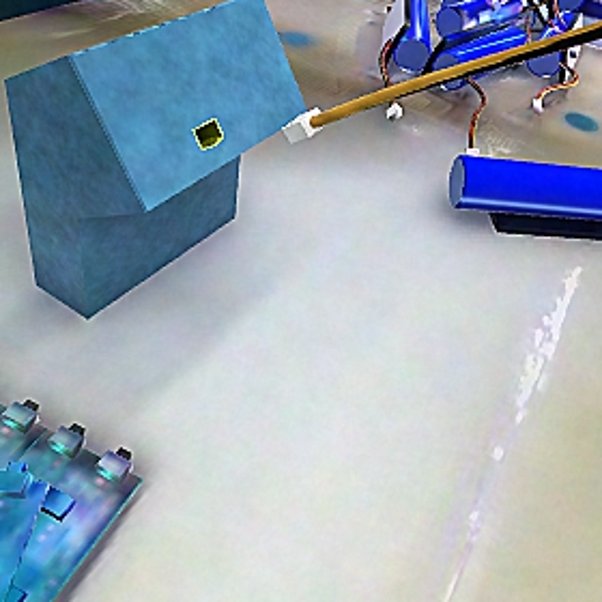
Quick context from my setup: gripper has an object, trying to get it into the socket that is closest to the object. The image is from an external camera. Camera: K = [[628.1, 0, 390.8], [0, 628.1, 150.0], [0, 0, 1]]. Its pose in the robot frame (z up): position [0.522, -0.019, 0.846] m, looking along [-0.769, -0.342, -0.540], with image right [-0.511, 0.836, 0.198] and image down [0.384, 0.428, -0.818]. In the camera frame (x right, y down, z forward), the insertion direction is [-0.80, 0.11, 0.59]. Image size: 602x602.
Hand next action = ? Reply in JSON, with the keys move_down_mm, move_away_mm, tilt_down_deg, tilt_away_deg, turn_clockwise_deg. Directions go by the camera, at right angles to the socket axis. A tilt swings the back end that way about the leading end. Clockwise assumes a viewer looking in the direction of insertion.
{"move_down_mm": -2.2, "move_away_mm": 7.9, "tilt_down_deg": 13, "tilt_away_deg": 4, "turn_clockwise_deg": 5}
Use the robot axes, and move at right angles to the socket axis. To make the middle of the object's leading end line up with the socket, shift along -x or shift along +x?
-x
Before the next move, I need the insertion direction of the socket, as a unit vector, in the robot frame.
[0.00, -0.83, -0.56]
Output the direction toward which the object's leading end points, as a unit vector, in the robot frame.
[-0.02, -0.68, -0.74]
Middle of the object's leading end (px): (295, 130)
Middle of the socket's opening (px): (209, 135)
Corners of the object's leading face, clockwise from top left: (281, 129), (299, 115), (309, 131), (292, 145)
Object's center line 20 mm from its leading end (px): (369, 90)
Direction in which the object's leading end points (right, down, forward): [-0.70, 0.30, 0.65]
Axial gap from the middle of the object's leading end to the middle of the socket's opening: 34.4 mm
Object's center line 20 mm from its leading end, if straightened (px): (382, 115)
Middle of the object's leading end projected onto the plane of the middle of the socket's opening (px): (182, 150)
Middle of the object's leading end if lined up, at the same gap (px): (321, 113)
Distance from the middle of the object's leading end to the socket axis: 8.2 mm
